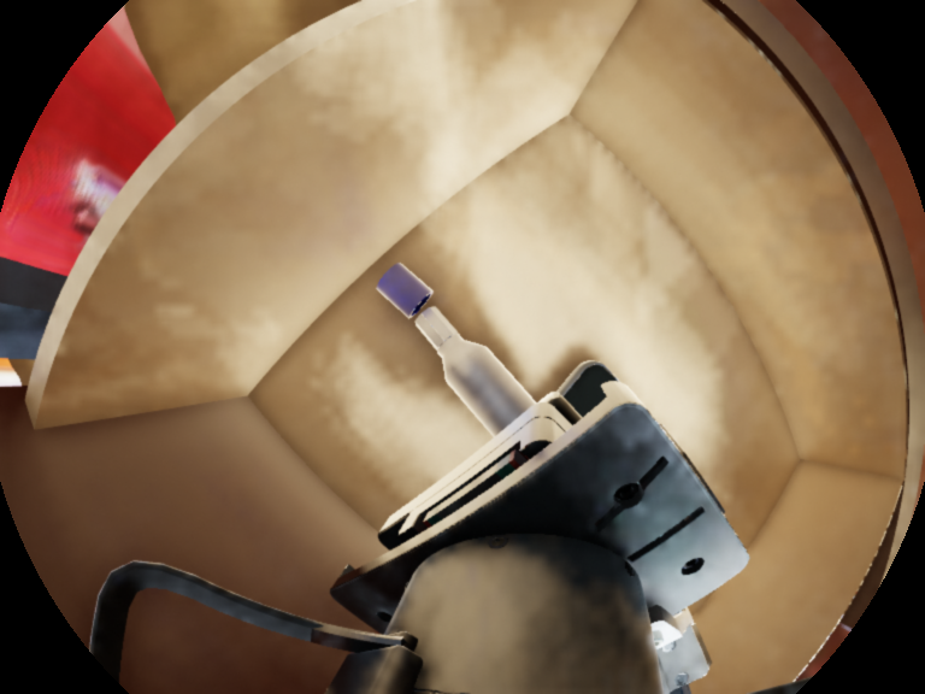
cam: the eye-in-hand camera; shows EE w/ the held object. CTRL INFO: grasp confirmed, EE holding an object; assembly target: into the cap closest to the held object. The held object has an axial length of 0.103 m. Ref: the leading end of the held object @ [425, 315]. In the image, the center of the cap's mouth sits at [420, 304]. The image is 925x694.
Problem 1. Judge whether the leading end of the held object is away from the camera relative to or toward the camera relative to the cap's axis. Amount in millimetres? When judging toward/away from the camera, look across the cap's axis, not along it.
Hard to tell from this view: somewhere between 2.0 mm toward and 16.0 mm away. A closer look or another angle would help.

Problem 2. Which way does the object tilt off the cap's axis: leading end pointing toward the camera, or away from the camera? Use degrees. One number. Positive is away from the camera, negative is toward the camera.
15

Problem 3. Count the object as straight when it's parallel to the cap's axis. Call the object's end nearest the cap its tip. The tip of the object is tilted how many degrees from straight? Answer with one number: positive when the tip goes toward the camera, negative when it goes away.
-15°

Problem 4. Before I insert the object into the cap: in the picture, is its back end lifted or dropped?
Dropped

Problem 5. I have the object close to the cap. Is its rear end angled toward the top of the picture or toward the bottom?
Bottom
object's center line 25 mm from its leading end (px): [456, 352]
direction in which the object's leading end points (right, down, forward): [-0.64, -0.73, 0.22]
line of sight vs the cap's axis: 82°
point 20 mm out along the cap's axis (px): [451, 331]
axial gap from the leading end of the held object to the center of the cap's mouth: 4.8 mm
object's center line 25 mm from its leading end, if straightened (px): [462, 348]
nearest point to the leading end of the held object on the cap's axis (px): [428, 311]
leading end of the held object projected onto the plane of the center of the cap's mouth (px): [418, 309]
